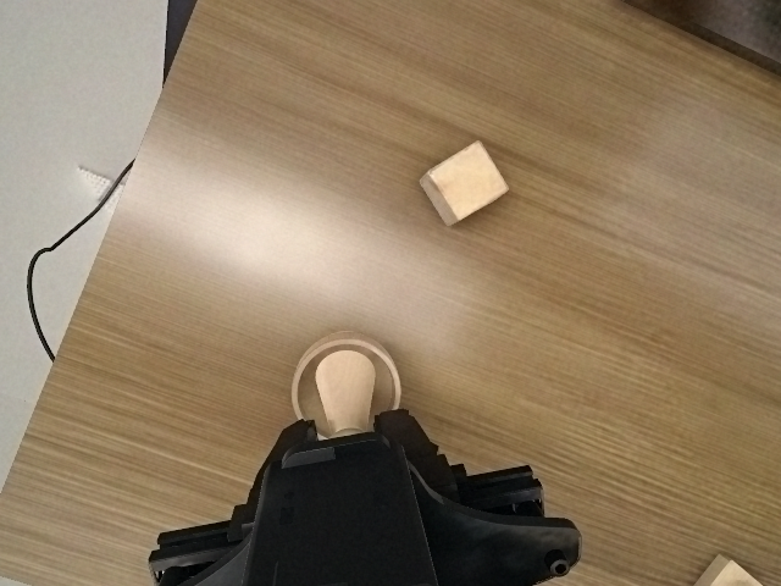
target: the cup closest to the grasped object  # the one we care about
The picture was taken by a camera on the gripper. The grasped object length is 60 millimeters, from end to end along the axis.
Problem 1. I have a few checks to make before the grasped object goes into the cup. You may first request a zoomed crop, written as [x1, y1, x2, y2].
[240, 230, 510, 500]
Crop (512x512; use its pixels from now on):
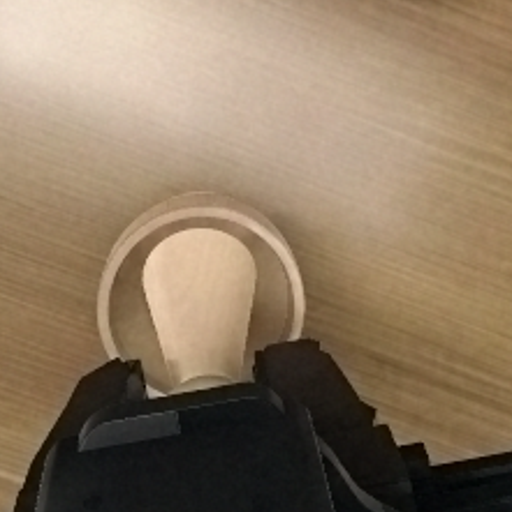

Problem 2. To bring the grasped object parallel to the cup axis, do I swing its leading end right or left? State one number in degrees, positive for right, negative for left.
1.4

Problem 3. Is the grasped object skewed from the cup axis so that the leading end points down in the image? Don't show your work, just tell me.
No

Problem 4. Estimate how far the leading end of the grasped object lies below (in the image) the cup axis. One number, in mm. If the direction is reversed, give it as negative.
-8.8

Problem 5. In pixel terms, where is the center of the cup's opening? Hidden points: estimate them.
(201, 308)

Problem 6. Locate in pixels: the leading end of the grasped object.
(199, 276)

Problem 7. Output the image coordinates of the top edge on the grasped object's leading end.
(200, 227)

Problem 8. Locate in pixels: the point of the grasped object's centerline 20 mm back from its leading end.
(203, 331)

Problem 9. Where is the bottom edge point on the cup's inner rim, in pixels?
(202, 400)

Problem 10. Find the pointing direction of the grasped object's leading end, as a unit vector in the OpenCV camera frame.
[-0.11, -0.41, 0.90]

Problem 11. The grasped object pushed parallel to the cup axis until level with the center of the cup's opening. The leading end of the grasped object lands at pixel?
(199, 270)
